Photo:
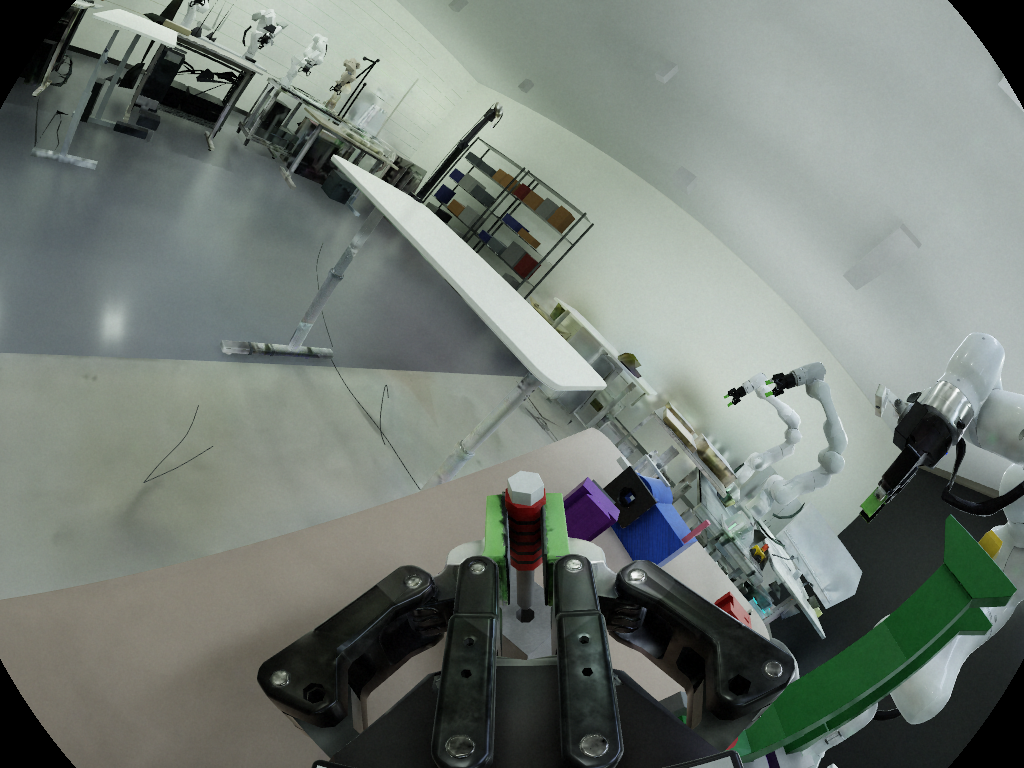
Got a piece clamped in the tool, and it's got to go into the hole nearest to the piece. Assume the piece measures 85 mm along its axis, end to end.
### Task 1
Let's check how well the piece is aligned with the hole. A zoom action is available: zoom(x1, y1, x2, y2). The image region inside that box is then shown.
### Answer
zoom(480, 540, 580, 640)
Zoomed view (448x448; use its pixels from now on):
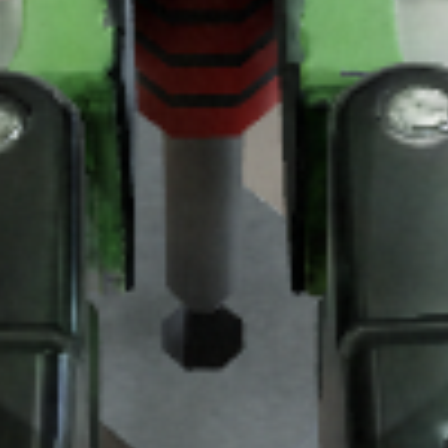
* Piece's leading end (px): (202, 296)
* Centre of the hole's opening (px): (203, 335)
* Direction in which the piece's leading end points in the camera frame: [0.02, 0.89, 0.45]
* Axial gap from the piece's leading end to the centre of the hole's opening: 5.4 mm
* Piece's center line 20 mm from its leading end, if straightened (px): (207, 206)
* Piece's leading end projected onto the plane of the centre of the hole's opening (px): (201, 318)

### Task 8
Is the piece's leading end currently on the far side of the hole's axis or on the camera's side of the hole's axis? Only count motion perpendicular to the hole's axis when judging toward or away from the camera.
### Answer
Far side

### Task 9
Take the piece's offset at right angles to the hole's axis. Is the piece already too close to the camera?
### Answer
No

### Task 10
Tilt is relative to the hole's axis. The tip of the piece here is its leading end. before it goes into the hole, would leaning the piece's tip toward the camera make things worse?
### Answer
yes

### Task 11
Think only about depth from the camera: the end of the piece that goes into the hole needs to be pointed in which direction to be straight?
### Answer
Away from the camera

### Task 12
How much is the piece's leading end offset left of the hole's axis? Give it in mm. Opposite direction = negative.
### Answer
0.3
